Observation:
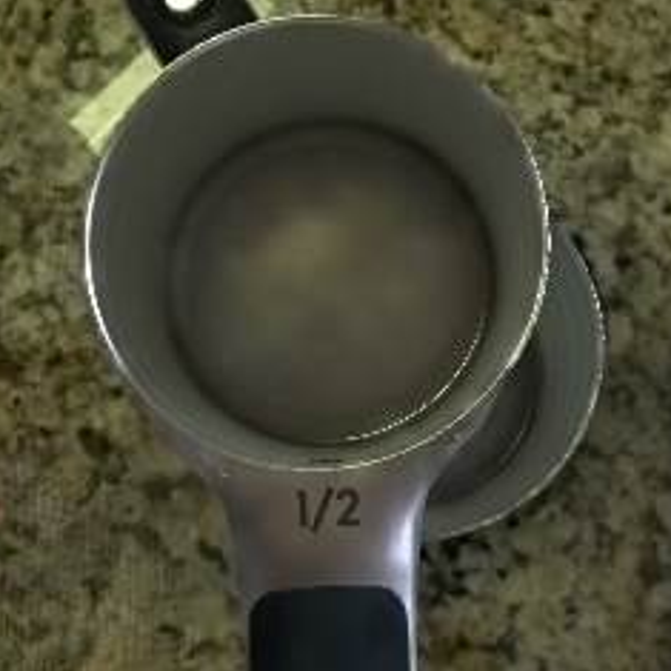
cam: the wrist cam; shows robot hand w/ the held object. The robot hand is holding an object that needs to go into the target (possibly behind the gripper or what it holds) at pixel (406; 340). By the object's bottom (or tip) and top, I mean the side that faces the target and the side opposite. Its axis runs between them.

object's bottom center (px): x=328, y=280
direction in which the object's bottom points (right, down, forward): [0.00, 0.10, 1.00]

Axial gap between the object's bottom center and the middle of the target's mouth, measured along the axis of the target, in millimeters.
Can't tell exactly when looking along the axis: about 22 to 43 mm. A side view would help.
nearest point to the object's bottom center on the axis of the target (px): x=410, y=318
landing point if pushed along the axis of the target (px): x=334, y=307

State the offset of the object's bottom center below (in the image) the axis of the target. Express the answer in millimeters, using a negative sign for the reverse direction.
-7

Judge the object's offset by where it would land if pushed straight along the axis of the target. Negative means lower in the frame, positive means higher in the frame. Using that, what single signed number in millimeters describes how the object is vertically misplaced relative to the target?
+7 mm

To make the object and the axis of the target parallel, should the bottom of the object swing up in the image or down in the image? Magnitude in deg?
down, 3°

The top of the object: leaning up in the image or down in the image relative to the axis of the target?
down

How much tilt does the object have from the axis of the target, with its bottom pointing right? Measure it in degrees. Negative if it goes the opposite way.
1

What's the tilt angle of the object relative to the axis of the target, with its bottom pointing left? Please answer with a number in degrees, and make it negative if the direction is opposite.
-1
